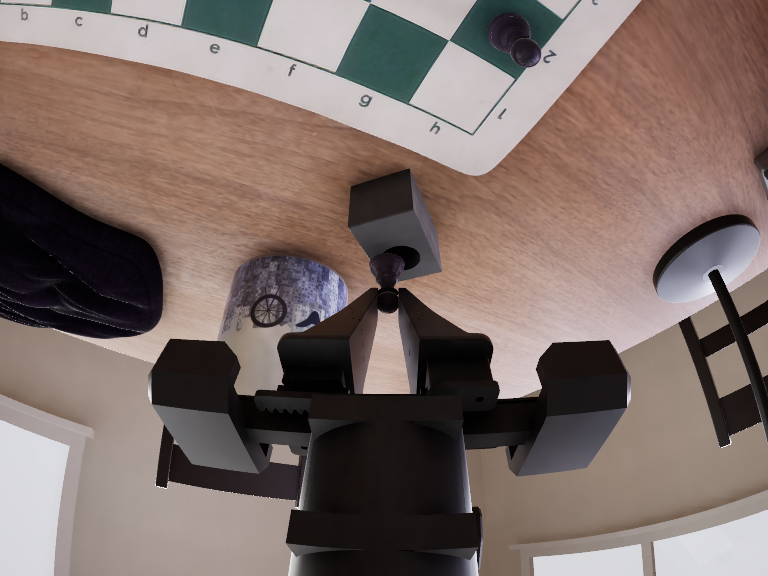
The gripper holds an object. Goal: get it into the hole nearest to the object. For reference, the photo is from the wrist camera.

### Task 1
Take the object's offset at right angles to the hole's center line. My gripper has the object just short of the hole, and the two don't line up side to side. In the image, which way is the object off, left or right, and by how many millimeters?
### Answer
Left, 8.1 mm
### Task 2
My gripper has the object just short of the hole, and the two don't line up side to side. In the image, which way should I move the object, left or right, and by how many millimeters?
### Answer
Right, 8.1 mm
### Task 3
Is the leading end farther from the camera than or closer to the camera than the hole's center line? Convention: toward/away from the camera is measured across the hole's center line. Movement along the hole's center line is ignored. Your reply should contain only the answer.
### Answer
closer
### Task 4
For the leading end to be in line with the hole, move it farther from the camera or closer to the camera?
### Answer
farther
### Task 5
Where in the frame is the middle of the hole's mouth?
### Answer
(400, 258)
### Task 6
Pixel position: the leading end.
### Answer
(386, 264)
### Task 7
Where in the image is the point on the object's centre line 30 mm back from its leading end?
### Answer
(388, 309)
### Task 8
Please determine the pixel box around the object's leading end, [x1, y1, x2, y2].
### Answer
[369, 252, 404, 274]
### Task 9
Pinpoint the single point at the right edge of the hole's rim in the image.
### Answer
(420, 258)
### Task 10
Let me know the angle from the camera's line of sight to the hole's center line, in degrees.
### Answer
51°
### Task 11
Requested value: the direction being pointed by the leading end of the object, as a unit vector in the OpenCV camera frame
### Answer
[-0.02, -0.82, 0.57]
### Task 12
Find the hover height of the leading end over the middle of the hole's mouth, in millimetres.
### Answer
7.1 mm
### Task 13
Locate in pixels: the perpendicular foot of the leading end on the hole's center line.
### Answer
(401, 268)
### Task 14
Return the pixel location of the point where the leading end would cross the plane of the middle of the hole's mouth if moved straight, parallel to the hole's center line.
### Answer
(386, 254)
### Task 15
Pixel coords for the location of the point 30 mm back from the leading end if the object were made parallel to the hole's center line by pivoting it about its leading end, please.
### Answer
(387, 309)
